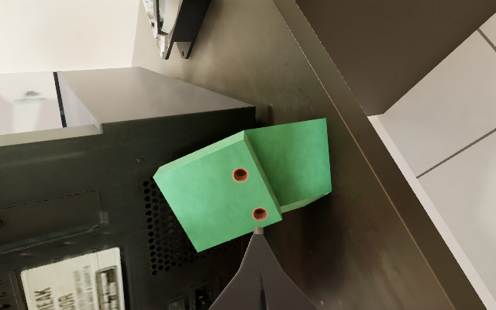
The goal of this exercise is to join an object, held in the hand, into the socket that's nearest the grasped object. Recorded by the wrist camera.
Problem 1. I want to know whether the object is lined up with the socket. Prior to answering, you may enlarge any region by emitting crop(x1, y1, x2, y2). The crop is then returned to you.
crop(200, 170, 300, 270)
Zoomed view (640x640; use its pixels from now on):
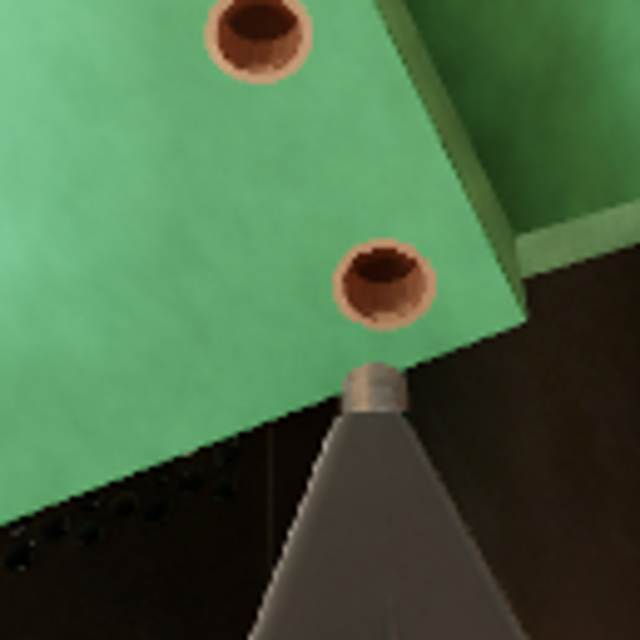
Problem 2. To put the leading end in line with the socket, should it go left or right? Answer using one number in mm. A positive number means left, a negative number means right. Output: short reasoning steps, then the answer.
Leading end at (374, 381), socket at (384, 285)
Gap along the axis ≈ 10.8 mm
Pushed straight in, it lands at (372, 306)
Its miss has a component of 12.8 px left
Scale that way ≈ 12.86 px/mm
Offset = 12.8 / 12.86 = 1.0 mm
=> -1.0
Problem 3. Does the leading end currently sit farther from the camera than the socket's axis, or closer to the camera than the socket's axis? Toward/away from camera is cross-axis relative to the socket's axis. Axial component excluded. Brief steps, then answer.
Leading end at (374, 381), socket at (384, 285)
Gap along the axis ≈ 10.8 mm
Pushed straight in, it lands at (372, 306)
Its miss has a component of 20.8 px farther from the camera
Scale that way ≈ 11.31 px/mm
Offset = 20.8 / 11.31 = 1.8 mm
=> Farther
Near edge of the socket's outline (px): (382, 247)
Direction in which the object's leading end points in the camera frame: [0.00, -0.48, 0.87]
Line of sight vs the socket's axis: 30 degrees
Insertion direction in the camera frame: [0.01, -0.34, 0.94]
